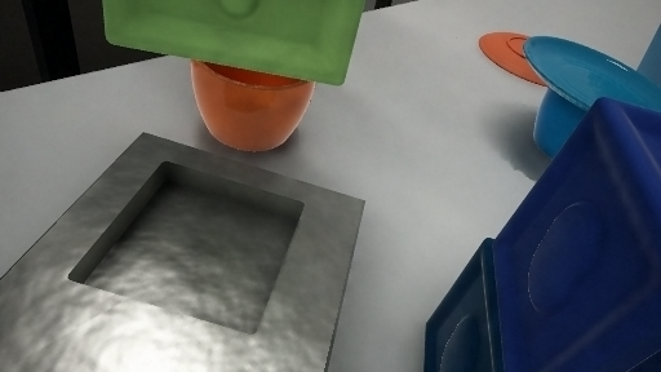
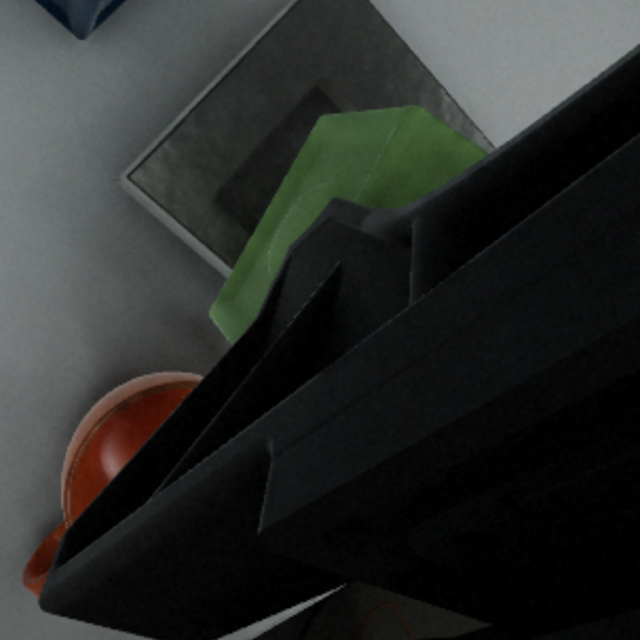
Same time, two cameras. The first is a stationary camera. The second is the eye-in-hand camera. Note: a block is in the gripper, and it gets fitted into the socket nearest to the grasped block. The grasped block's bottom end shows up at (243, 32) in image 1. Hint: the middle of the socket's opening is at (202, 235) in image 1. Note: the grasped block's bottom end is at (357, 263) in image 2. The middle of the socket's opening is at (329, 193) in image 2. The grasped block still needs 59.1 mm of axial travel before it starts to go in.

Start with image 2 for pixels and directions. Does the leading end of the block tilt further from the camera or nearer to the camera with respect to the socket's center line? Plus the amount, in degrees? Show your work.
Leading end at (357, 263)
10 mm back along its center line: (372, 270)
If it were straight, that would be at (375, 265)
The difference has a component of 2.5 px nearer to the camera
At about 3.81 px/mm, that's 2.5 / 3.81 = 0.7 mm
Its back end leans asin(0.7 / 10) = 4° that way, so its leading end points further from the camera
Final answer: further, 4°
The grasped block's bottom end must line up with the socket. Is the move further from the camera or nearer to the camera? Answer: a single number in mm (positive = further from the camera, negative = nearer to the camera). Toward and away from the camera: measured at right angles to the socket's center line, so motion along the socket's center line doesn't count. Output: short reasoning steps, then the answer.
Image 2: leading end at (357, 263), socket at (329, 193)
Image 1: leading end at (243, 32), socket at (202, 235)
Let g be the gap along the axis, d the offset away from image 2's camera, and s the offset downward in image 2
s ≈ 19.9 mm
In image 2 it looks 5.3 mm out along the axis: 0.38 g + 0.92 d - 0.1 s = 5.3
In image 1 it looks 56.1 mm out along the axis: 0.63 g - 0.24 d + 0.74 s = 56.1
Solving: g = 59.4 mm, d = -16.6 mm
Final answer: +16.6
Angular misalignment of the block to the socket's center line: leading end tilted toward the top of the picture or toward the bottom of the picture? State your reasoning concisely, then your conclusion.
Leading end at (357, 263)
10 mm back along its center line: (372, 270)
If it were straight, that would be at (375, 265)
The difference has a component of 4.5 px toward the bottom of the picture
At about 4.22 px/mm, that's 4.5 / 4.22 = 1.1 mm
Its back end leans asin(1.1 / 10) = 6° that way, so its leading end points toward the top of the picture
Final answer: up
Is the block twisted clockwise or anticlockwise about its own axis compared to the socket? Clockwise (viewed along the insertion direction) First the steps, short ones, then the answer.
Across its leading end, its midline runs from (303, 361) to (409, 168)
Matched to the socket, that would run from (283, 347) to (427, 183)
So it's rolled about 13° anticlockwise
Final answer: anticlockwise
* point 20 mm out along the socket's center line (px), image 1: (203, 192)
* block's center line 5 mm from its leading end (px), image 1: (245, 14)
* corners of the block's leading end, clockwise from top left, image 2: (321, 110), (487, 219), (389, 401), (205, 314)
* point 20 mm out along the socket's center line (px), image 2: (354, 191)
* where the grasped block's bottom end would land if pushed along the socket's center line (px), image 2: (280, 253)
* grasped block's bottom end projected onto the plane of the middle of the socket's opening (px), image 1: (231, 184)
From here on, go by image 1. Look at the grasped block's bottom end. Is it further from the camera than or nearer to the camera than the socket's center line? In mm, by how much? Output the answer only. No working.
further, 24.6 mm
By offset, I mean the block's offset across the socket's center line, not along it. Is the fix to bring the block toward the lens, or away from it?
Toward the lens, 24.6 mm.
